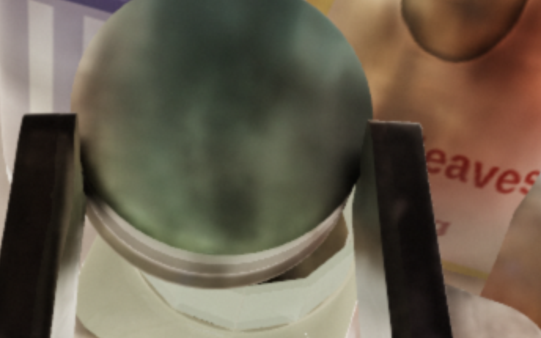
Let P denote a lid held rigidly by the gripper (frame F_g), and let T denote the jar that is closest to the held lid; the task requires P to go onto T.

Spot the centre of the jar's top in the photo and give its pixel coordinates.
[249, 181]

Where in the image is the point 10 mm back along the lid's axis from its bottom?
[217, 120]

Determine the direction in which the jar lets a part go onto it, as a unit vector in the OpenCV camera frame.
[-0.08, 0.63, 0.77]

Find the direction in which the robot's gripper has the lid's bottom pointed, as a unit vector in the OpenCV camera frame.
[-0.06, 0.47, 0.88]

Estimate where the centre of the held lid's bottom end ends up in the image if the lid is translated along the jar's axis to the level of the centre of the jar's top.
[209, 169]

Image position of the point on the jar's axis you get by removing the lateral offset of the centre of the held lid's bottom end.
[254, 159]

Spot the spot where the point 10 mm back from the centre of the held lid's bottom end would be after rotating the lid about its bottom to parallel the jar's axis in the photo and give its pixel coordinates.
[219, 109]

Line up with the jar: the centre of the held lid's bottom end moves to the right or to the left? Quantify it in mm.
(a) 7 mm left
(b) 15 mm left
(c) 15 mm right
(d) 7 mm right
d

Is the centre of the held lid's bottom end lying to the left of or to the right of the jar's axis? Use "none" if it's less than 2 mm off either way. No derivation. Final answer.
Left

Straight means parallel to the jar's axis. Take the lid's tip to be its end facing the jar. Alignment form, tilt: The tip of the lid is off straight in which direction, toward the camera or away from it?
The tip is off straight by 11° away from the camera.

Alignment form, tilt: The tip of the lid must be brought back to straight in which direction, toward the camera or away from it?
The tip must be brought back 11° toward the camera.
